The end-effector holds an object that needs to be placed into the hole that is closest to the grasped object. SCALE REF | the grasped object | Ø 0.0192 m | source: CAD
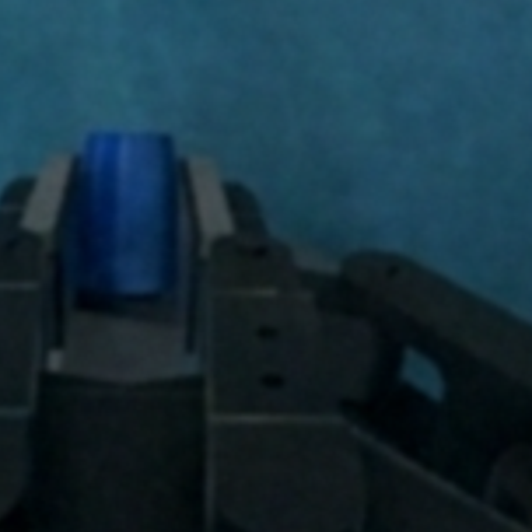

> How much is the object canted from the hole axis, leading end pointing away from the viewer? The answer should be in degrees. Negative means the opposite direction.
-14
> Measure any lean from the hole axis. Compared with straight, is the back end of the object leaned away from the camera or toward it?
Away from the camera
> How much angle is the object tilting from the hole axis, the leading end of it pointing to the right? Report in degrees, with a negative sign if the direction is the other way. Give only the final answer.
13
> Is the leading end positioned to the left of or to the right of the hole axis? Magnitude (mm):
right, 1.3 mm
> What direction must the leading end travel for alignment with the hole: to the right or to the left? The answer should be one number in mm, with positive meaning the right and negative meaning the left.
-1.3
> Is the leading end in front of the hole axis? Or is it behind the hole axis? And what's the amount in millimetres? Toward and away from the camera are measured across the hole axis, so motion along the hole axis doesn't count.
in front, 12.3 mm
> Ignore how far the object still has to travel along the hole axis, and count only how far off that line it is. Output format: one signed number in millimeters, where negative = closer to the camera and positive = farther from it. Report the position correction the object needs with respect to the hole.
12.3
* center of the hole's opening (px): (121, 277)
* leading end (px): (126, 285)
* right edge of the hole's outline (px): (168, 289)
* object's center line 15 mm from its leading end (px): (127, 207)
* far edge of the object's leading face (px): (131, 277)
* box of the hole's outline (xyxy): [74, 256, 168, 300]
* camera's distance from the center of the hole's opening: 16.8 cm
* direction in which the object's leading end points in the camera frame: [-0.02, 1.00, -0.08]
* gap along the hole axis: 4.1 mm
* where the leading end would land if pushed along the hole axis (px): (121, 303)
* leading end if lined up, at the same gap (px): (126, 259)
